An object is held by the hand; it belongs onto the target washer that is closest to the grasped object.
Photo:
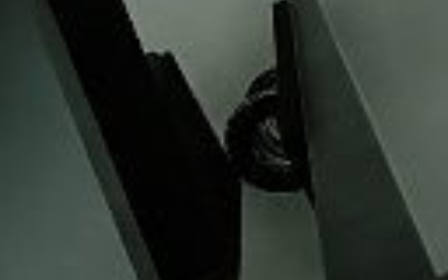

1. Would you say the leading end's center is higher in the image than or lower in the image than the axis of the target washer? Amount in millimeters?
2.4 mm lower
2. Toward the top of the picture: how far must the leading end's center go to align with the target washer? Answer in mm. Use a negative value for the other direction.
2.4
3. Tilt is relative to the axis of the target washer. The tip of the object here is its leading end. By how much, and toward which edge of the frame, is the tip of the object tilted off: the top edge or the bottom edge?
10° toward the top edge
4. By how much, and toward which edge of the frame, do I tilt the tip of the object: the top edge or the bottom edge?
10° toward the bottom edge
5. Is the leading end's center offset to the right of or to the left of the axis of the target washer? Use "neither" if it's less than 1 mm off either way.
neither
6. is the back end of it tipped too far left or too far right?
right
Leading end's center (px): (280, 138)
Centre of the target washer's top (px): (292, 118)
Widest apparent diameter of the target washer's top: 109 px
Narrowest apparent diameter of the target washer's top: 100 px
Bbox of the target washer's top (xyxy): [241, 65, 345, 170]
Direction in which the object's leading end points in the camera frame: [0.01, -0.33, 0.94]
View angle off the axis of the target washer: 22°
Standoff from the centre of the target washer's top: 5.4 mm
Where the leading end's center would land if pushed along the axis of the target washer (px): (289, 131)
